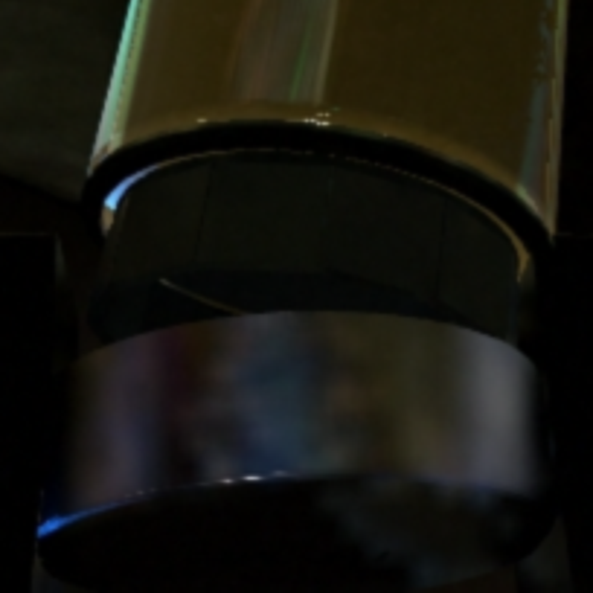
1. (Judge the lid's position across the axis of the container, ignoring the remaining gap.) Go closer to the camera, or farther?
Closer.

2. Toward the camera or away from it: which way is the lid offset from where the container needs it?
Away

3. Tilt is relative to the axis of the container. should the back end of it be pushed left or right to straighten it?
left

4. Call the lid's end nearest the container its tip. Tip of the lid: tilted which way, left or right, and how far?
10° to the left
